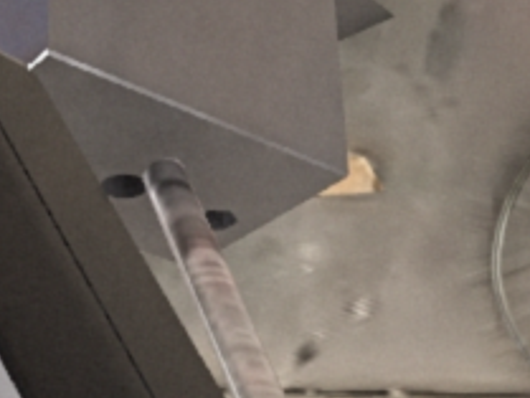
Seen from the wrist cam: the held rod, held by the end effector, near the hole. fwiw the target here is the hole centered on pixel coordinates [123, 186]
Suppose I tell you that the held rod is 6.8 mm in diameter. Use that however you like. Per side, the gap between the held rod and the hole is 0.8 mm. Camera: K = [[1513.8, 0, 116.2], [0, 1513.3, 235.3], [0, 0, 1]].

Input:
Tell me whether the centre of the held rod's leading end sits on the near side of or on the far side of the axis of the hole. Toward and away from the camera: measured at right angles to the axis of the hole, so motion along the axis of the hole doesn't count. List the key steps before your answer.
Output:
Leading end at [163, 174], hole at [123, 186]
Gap along the axis ≈ 6.9 mm
Pushed straight in, it lands at [162, 137]
Its miss has a component of 49.0 px to the near side
Scale that way ≈ 3.08 px/mm
Offset = 49.0 / 3.08 = 15.9 mm
Answer: near side
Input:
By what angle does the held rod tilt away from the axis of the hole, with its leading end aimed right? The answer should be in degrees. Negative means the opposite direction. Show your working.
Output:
Leading end at [163, 174]
30 mm back along its center line: [219, 305]
If it were straight, that would be at [166, 347]
The difference has a component of 51.7 px right
At about 6.78 px/mm, that's 51.7 / 6.78 = 7.6 mm
Its rear end leans asin(7.6 / 30) = 15° that way, so its leading end points left
Answer: -15
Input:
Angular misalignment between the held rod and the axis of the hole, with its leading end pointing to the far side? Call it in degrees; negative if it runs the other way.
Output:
18
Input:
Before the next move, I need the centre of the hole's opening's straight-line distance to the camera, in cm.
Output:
25.8 cm
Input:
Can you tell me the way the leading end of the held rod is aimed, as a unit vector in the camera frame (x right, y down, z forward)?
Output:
[-0.25, -0.66, 0.70]
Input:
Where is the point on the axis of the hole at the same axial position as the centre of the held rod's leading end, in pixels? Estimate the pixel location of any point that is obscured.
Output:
[124, 222]
